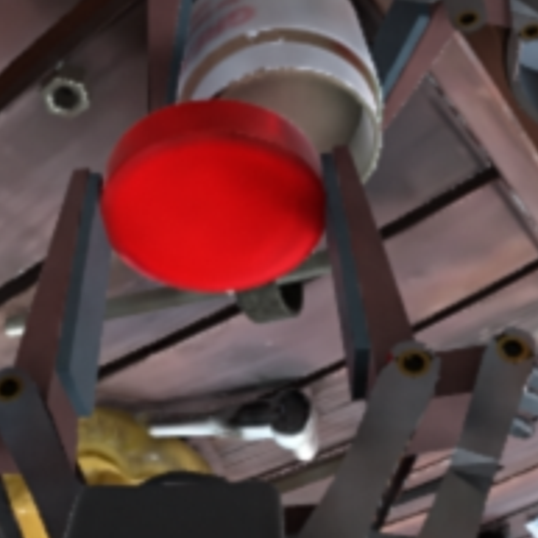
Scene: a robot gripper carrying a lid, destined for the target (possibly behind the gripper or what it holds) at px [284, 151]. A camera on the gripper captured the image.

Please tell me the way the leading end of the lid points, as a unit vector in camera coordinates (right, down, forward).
[0.00, -0.61, 0.79]
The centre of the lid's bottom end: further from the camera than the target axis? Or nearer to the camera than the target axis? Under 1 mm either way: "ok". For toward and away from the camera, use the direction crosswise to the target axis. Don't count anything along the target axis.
further
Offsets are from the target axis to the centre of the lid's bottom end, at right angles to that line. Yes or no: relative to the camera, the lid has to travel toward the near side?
Yes
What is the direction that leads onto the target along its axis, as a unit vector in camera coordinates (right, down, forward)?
[0.01, -0.59, 0.81]
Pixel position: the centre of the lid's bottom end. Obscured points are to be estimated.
(213, 186)
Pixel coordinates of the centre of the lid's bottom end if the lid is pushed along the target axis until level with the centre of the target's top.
(213, 170)
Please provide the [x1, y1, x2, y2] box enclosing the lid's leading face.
[104, 98, 322, 259]
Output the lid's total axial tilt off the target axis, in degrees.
1
